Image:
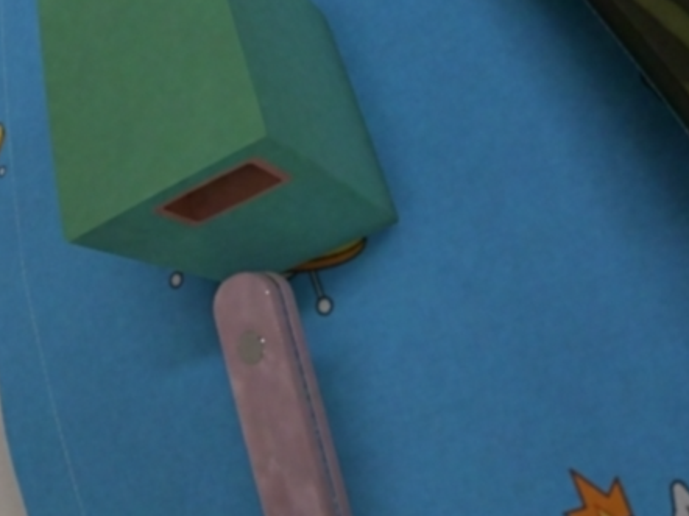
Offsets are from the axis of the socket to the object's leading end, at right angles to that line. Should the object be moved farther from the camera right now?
No
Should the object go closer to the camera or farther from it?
Closer
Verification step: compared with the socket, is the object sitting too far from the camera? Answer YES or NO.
YES
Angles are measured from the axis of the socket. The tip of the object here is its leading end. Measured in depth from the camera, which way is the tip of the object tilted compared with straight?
Toward the camera
